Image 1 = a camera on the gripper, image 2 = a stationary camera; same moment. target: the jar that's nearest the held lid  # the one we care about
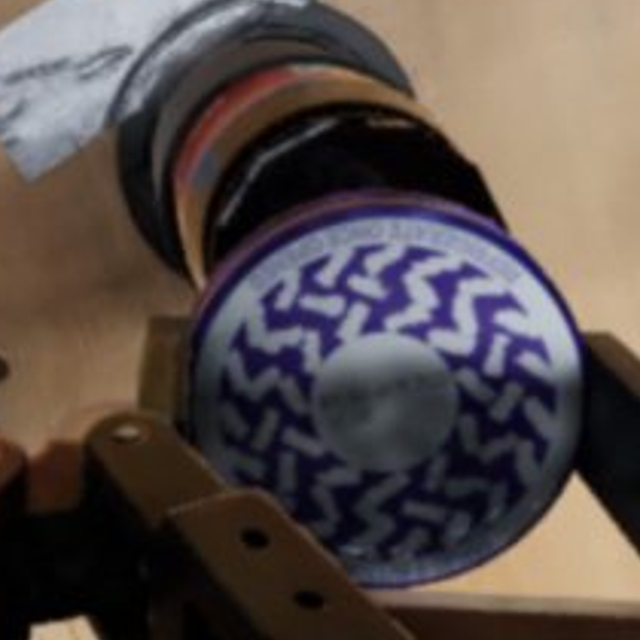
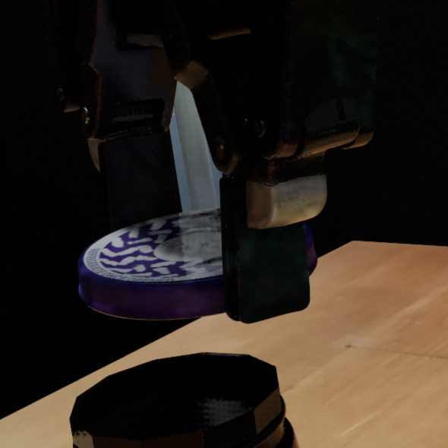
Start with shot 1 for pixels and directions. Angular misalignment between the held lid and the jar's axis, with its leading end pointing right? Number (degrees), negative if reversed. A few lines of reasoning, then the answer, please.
Leading end at (374, 382)
10 mm back along its center line: (385, 407)
If it were straight, that would be at (389, 408)
The difference has a component of 3.8 px left
At about 6.21 px/mm, that's 3.8 / 6.21 = 0.6 mm
Its tail end leans asin(0.6 / 10) = 3° that way, so its leading end points right
Answer: 3

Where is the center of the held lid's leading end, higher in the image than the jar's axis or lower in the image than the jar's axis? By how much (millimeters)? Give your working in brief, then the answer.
Leading end at (374, 382), jar at (364, 268)
Gap along the axis ≈ 33.8 mm
Pushed straight on, it lands at (334, 314)
Its miss has a component of 46.7 px down in the image
Scale that way ≈ 4.67 px/mm
Offset = 46.7 / 4.67 = 10.0 mm
Answer: 10.0 mm lower

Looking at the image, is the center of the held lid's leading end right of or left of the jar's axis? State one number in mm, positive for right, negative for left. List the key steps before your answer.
Leading end at (374, 382), jar at (364, 268)
Gap along the axis ≈ 33.8 mm
Pushed straight on, it lands at (334, 314)
Its miss has a component of 28.1 px left
Scale that way ≈ 4.85 px/mm
Offset = 28.1 / 4.85 = 5.8 mm
Answer: -5.8

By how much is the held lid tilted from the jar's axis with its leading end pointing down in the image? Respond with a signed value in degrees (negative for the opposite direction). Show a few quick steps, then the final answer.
Leading end at (374, 382)
10 mm back along its center line: (385, 407)
If it were straight, that would be at (389, 408)
The difference has a component of 1.0 px up in the image
At about 5.84 px/mm, that's 1.0 / 5.84 = 0.2 mm
Its tail end leans asin(0.2 / 10) = 1° that way, so its leading end points down in the image
Answer: 1
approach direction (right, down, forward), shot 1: [-0.01, -0.17, 0.98]
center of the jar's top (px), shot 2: (176, 391)
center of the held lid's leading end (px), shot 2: (199, 273)
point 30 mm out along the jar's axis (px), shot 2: (160, 292)
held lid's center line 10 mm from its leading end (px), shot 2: (195, 240)
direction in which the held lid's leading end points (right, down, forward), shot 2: [0.09, 0.97, 0.23]
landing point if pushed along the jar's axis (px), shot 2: (215, 385)

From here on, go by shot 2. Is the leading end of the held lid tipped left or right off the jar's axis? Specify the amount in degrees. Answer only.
1° left

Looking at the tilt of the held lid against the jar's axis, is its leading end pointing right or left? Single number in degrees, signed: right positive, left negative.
-1

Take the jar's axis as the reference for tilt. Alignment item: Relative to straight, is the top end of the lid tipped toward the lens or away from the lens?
The top end is tipped 4° toward the lens.

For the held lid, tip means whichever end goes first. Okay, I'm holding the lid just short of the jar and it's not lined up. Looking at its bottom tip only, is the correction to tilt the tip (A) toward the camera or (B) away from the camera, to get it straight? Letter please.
A
